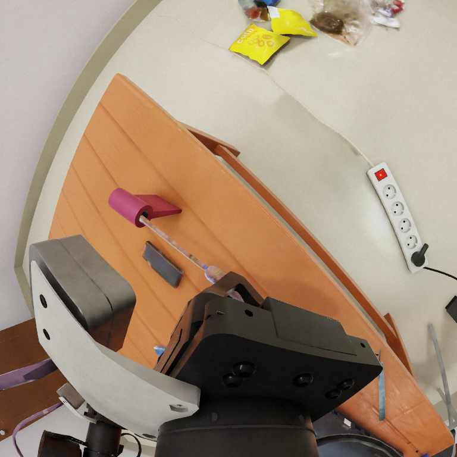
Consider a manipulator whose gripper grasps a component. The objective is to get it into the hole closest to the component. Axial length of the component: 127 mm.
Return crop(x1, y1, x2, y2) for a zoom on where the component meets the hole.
crop(90, 160, 190, 260)
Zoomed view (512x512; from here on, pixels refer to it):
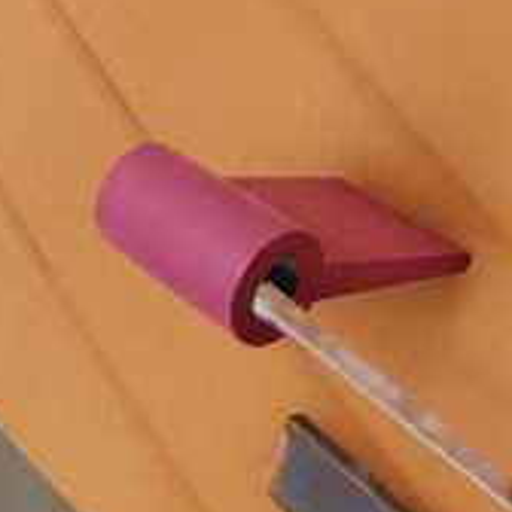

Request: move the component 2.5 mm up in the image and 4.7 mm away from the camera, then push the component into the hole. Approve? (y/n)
No. Swing the component's tail end 4.1° up in the image and 2.6° toward the camera, pivoting on its leading end. Then make that move, and slide it straight in.
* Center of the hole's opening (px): (278, 289)
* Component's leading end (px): (259, 294)
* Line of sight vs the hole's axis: 52.5°
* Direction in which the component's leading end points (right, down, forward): [-0.80, -0.53, 0.28]
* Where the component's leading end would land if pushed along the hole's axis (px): (256, 292)
